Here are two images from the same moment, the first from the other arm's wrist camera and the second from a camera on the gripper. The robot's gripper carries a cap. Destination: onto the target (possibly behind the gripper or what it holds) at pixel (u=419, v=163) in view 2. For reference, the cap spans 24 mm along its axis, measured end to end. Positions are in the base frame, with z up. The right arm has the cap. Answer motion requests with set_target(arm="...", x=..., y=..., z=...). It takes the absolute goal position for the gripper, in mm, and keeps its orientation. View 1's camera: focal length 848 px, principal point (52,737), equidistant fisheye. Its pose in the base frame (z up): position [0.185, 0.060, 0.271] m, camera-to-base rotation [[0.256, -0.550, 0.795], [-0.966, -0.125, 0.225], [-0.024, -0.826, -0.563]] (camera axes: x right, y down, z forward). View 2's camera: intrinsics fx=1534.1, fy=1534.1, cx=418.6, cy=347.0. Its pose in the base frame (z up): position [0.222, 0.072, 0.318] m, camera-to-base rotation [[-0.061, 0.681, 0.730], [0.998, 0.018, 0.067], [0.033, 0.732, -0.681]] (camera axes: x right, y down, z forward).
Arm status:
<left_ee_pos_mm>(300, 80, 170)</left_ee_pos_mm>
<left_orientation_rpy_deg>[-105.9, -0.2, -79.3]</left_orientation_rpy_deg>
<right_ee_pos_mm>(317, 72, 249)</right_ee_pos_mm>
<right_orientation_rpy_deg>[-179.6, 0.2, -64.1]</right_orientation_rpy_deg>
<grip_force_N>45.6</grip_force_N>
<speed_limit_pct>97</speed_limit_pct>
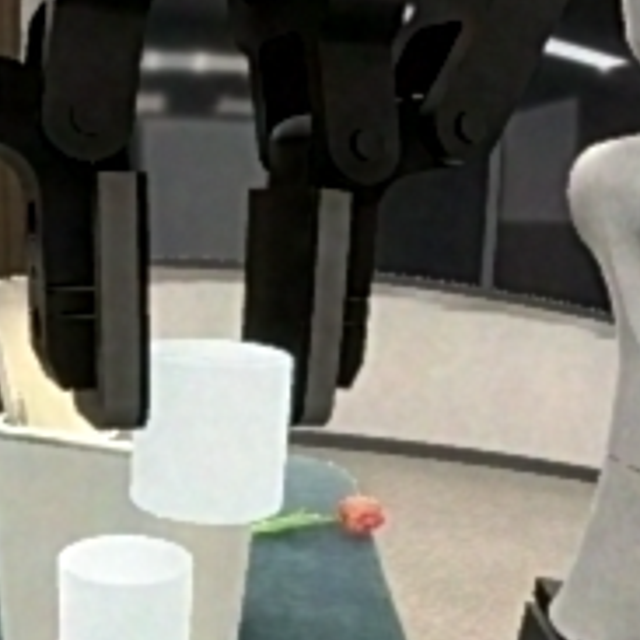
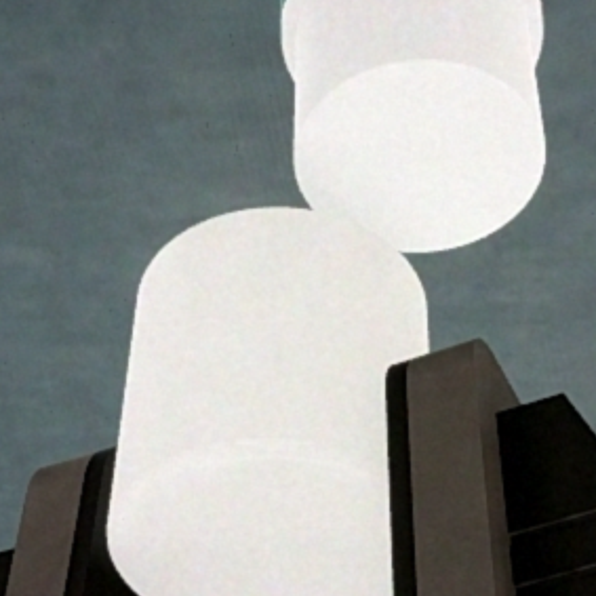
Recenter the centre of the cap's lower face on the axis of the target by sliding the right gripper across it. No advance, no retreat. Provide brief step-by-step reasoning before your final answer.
Now at (317, 72, 249)
Move by (-11, 11, 0)
x: 317 - 11 = 306
y: 72 + 11 = 83
z: 249 + 0 = 249
Answer: set_target(arm="right", x=306, y=83, z=249)
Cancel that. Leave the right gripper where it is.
set_target(arm="right", x=317, y=72, z=249)
